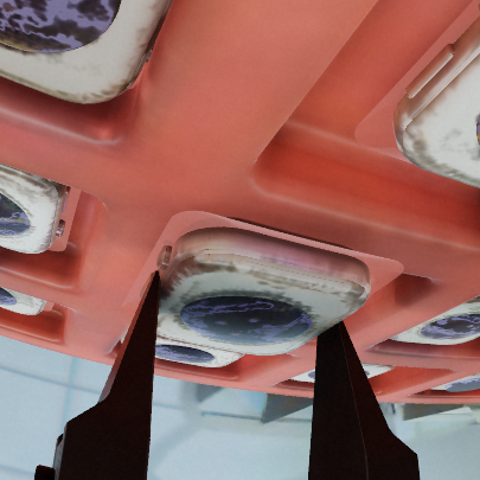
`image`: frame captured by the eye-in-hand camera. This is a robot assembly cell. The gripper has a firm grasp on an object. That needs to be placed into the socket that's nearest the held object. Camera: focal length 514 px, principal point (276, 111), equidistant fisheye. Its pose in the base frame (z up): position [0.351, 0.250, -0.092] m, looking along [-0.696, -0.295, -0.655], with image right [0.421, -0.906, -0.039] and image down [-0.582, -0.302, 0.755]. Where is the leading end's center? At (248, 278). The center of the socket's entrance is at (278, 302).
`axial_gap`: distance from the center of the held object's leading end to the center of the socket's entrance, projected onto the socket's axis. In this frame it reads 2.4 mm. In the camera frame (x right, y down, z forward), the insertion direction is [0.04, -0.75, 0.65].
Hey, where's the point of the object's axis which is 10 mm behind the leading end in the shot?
(246, 322)
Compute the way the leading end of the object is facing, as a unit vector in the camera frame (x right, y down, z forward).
[0.02, -0.71, 0.71]
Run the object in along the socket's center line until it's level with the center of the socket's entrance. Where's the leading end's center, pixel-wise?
(249, 268)
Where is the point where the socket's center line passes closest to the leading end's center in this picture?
(278, 312)
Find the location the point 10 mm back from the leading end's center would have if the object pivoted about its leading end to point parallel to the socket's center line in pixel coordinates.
(245, 323)
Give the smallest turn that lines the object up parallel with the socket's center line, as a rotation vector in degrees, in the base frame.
[1, -4, 0]
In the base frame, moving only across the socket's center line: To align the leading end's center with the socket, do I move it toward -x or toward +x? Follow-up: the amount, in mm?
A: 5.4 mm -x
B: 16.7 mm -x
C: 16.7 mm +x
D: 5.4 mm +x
B
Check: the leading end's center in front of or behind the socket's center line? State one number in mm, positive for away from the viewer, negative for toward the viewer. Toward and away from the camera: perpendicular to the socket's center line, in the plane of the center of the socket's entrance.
-21.0
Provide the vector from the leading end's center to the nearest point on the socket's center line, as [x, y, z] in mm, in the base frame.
[-16.7, -14.6, 0.0]
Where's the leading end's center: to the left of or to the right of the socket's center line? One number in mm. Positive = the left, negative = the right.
7.0
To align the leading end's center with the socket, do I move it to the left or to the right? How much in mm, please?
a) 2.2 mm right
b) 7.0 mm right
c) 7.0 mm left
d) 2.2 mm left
b
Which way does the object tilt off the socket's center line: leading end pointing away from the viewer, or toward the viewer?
away
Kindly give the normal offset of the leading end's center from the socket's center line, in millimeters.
22.2
